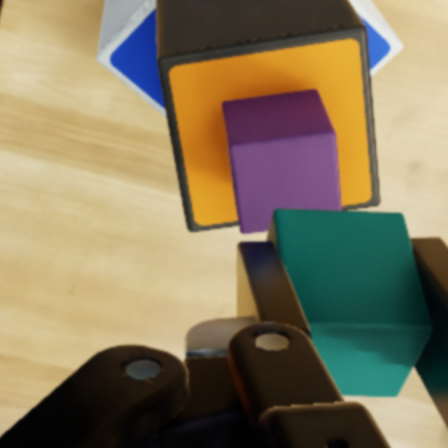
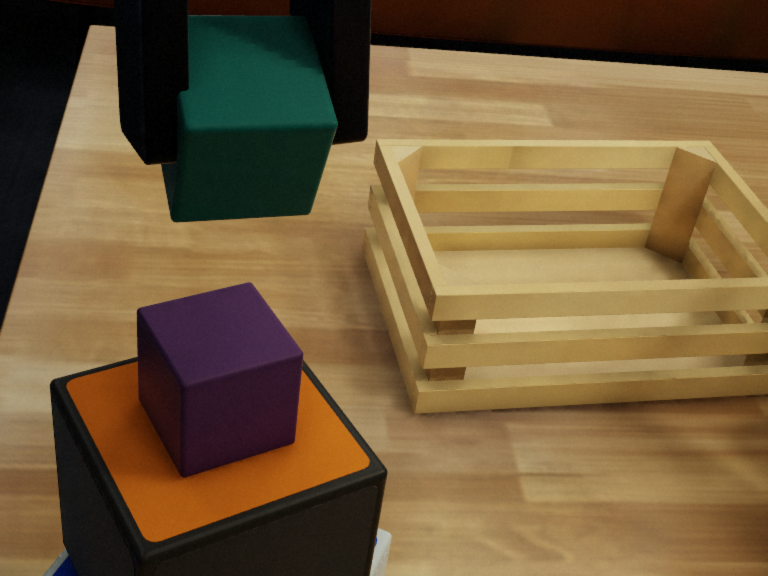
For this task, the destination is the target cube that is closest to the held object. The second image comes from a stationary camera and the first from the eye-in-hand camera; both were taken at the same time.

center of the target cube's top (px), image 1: (287, 185)
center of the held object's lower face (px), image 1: (326, 247)
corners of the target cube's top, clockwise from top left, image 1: (228, 146), (337, 131), (344, 223), (240, 236)
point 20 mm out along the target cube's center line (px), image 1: (300, 233)
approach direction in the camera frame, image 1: [0.00, -0.39, 0.92]
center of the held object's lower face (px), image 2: (230, 165)
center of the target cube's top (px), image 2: (219, 329)
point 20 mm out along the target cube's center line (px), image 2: (222, 245)
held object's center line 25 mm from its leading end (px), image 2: (249, 68)
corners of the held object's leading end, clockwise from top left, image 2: (150, 114), (283, 111), (311, 217), (170, 225)
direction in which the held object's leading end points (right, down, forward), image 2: [-0.24, 0.54, 0.81]
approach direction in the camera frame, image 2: [-0.12, 0.79, 0.60]
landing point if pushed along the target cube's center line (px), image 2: (224, 309)
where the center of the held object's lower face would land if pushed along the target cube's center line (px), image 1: (299, 164)
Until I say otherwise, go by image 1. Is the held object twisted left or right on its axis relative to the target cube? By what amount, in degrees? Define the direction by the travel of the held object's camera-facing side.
right, 12.0 degrees
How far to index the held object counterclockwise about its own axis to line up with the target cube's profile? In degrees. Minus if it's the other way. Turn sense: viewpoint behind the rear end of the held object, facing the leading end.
12.0
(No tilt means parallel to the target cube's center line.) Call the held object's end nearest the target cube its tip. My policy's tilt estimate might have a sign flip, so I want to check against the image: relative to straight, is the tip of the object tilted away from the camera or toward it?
The tip is tilted toward the camera.
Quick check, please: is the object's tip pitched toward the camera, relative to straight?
Yes
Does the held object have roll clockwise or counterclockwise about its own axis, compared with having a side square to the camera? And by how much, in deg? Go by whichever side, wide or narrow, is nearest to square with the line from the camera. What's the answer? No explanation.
clockwise, 17.1 degrees
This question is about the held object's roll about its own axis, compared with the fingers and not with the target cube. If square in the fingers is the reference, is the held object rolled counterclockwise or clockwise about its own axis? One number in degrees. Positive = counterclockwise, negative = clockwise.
-4.9
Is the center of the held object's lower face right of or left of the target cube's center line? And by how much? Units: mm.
right, 4.2 mm
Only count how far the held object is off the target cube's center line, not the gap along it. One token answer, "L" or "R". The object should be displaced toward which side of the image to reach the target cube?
L
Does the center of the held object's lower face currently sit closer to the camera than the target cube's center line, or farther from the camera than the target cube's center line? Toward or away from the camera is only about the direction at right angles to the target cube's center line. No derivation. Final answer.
closer
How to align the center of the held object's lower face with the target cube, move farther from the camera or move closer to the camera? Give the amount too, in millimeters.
farther, 4.8 mm
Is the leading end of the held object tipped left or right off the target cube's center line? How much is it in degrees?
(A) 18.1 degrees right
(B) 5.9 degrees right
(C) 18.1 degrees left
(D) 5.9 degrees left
B
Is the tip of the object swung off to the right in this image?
Yes.
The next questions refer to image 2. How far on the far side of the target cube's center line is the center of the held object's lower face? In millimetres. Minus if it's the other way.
6.4
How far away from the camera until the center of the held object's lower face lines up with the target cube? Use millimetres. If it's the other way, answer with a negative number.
-6.4
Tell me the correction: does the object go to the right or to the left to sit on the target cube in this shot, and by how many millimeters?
To the left, 0.8 millimeters
